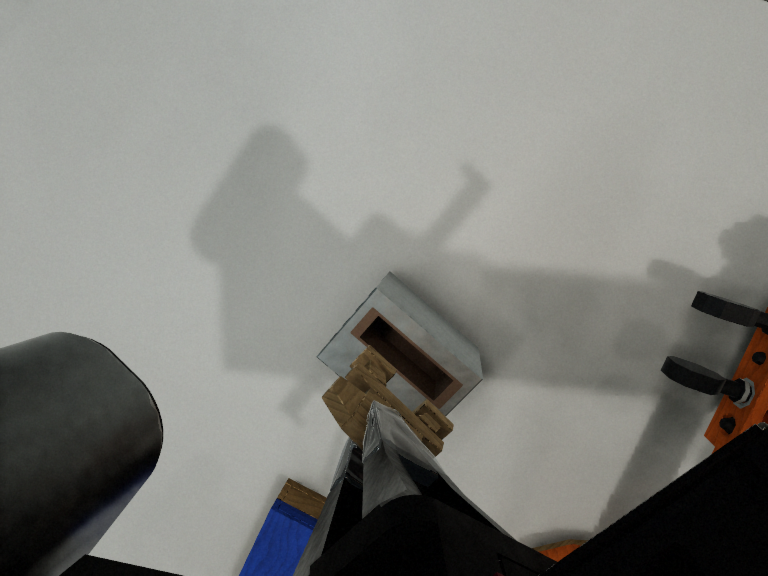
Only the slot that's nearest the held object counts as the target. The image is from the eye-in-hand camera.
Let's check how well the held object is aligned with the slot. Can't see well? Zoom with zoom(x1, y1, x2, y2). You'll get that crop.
zoom(270, 230, 530, 490)
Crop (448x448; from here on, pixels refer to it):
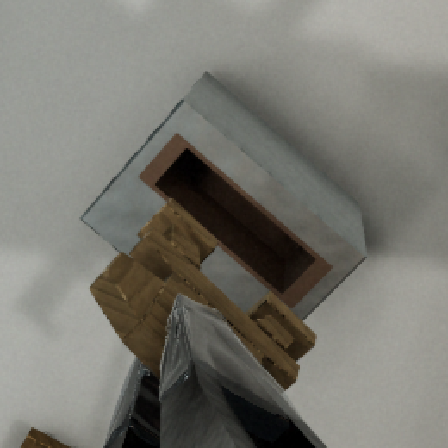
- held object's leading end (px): (229, 280)
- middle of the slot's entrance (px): (234, 221)
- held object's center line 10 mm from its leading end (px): (220, 300)
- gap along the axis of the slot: 52.3 mm
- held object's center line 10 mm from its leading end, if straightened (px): (224, 298)
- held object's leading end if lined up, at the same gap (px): (212, 297)
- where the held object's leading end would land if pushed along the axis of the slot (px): (247, 208)

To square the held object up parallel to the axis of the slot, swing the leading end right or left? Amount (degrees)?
5 degrees left

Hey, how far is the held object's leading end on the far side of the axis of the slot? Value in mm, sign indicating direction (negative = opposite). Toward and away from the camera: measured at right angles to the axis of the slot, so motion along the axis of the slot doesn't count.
-5.1

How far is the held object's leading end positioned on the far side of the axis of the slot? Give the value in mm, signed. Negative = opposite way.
-5.1

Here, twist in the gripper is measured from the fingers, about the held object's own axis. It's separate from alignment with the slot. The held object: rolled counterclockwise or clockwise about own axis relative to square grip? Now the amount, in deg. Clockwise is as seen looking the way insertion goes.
1 degree clockwise

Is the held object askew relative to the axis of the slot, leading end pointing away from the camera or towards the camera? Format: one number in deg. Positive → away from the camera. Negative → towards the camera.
-3

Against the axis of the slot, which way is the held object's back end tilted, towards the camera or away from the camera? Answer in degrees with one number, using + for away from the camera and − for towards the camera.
+3

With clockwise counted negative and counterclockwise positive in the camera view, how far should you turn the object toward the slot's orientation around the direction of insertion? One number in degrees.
+2°

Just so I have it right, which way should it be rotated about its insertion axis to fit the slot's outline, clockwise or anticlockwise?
Anticlockwise
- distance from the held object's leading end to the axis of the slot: 5.7 mm
